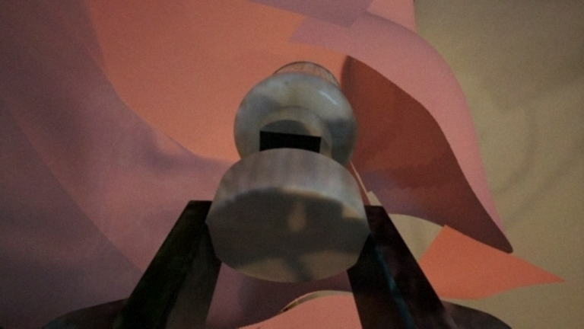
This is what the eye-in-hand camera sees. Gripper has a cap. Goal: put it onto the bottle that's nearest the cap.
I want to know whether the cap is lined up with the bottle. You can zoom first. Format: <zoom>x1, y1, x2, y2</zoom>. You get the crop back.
<zoom>190, 60, 430, 300</zoom>
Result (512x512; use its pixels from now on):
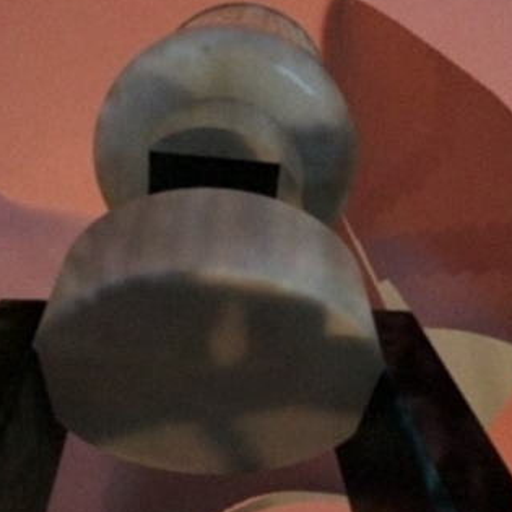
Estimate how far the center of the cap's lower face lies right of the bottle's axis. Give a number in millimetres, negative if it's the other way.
3
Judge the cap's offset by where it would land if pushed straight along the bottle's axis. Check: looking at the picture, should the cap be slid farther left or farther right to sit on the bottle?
Farther left
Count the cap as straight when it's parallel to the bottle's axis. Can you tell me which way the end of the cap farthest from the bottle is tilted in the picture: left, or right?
Right
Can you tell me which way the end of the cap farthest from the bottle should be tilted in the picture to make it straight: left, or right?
Left
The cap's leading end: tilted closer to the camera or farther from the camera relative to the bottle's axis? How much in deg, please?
closer, 13.0°
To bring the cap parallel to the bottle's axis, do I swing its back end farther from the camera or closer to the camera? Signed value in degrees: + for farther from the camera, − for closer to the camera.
-13.0
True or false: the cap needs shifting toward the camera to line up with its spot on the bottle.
True
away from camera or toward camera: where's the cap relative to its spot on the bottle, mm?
away from camera, 2 mm
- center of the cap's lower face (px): (210, 310)
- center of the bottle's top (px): (210, 217)
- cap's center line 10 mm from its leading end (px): (207, 377)
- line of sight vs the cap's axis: 49.3°
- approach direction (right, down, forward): [0.08, -0.44, 0.89]
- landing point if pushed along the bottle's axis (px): (223, 229)
